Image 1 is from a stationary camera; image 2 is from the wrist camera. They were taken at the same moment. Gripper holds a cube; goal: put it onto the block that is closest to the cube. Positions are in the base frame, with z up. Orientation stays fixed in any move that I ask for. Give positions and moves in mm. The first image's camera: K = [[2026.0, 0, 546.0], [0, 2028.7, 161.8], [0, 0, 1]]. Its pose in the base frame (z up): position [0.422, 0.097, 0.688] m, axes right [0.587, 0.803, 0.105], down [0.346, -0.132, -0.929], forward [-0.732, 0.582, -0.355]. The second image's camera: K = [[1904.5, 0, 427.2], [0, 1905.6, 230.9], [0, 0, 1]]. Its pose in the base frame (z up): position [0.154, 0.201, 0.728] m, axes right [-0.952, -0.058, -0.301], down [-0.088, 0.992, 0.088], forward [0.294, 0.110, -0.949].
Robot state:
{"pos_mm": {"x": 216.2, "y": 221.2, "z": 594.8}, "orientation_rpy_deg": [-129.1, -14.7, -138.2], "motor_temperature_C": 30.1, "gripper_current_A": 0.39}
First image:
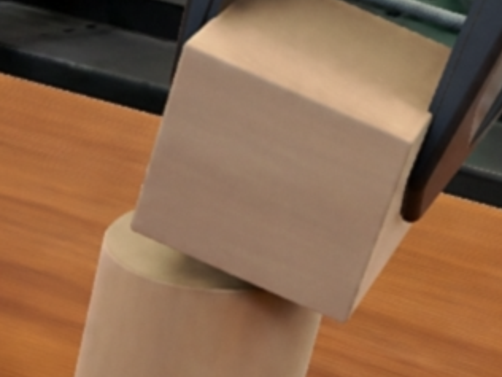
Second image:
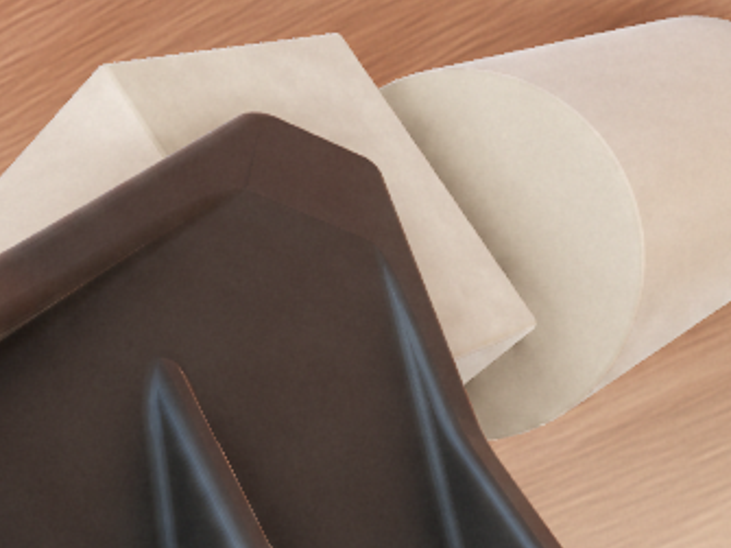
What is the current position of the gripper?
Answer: {"x": 216.2, "y": 221.2, "z": 594.8}
